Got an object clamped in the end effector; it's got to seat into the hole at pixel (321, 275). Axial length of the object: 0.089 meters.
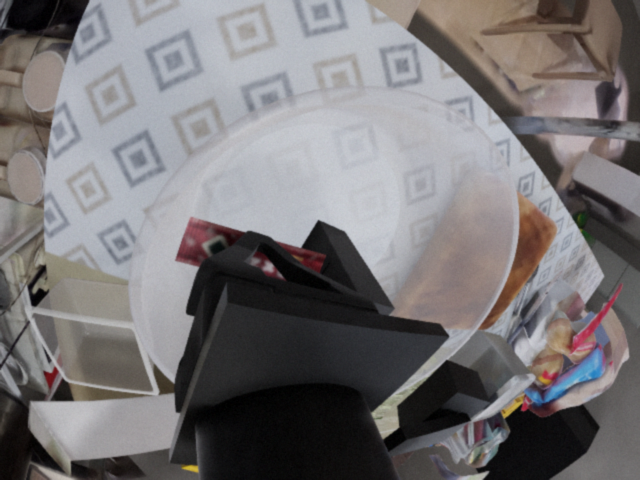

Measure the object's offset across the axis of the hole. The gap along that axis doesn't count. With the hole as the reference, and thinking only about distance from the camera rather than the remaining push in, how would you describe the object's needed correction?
Further from the camera
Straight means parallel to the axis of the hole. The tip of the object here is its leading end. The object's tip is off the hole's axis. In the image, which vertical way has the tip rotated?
Up
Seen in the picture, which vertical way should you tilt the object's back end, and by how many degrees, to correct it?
Up, 5°
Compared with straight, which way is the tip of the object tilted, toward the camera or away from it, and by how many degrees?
Away from the camera, 2°
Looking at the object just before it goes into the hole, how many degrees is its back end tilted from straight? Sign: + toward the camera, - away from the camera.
+2°
